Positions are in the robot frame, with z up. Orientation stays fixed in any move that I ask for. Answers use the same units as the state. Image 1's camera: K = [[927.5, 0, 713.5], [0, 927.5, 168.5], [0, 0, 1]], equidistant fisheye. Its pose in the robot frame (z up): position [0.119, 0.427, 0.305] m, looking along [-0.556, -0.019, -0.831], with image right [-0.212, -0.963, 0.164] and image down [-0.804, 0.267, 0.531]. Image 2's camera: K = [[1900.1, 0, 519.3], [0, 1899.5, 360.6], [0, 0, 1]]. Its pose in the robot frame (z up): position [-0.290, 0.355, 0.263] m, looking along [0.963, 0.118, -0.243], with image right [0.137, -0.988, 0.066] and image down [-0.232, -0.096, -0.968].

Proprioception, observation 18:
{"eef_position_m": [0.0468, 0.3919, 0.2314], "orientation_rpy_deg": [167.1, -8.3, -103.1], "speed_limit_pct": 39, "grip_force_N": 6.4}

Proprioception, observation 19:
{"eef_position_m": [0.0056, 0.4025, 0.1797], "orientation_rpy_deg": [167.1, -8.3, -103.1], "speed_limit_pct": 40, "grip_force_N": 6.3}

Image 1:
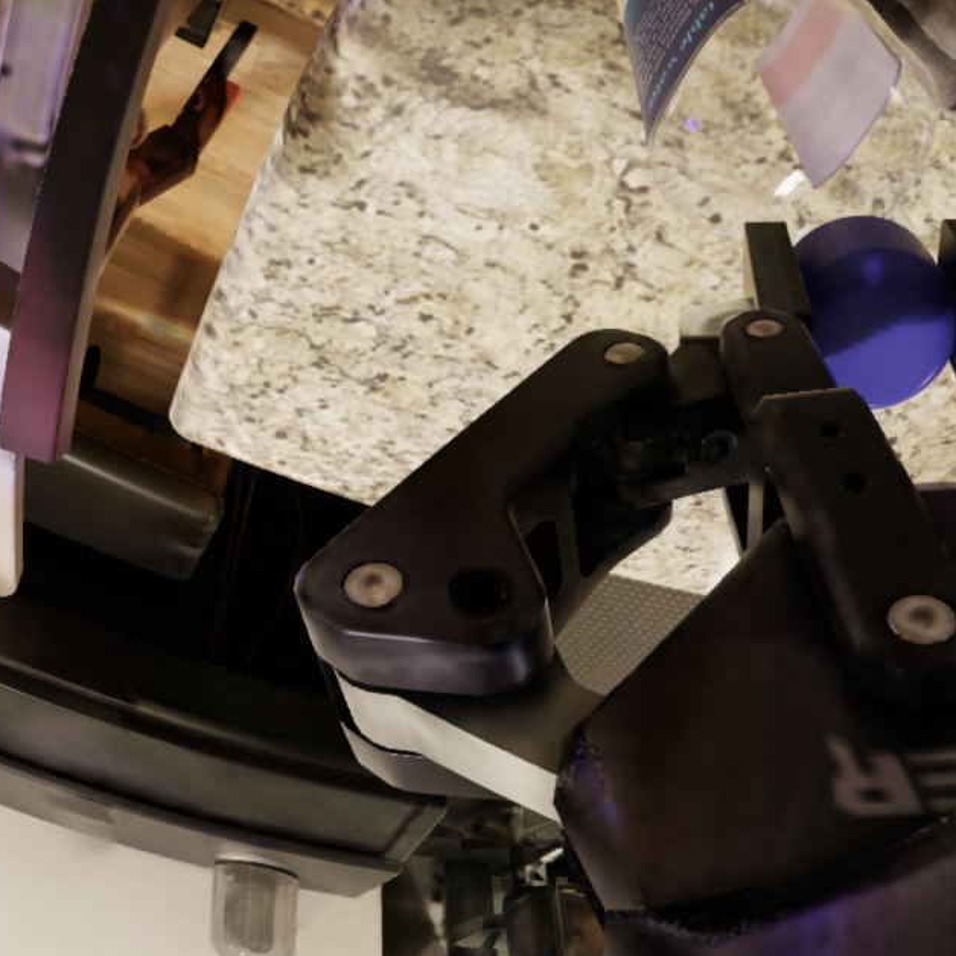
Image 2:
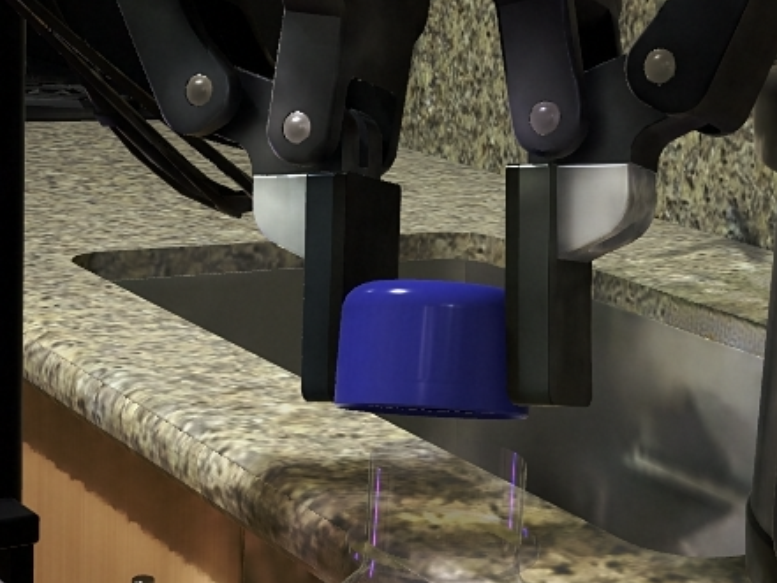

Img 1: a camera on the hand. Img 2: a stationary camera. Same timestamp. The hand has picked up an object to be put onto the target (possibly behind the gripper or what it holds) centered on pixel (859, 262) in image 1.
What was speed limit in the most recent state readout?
40%

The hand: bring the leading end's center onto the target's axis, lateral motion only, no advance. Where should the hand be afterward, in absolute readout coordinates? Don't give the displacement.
[0.0060, 0.3994, 0.1797]

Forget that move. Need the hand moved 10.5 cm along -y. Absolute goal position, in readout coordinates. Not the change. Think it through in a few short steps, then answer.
Now at [0.0056, 0.4025, 0.1797]
Move by [0.0000, -0.1050, 0.0000]
x: 0.0056 + 0.0000 = 0.0056
y: 0.4025 - 0.1050 = 0.2975
z: 0.1797 + 0.0000 = 0.1797
Answer: [0.0056, 0.2975, 0.1797]
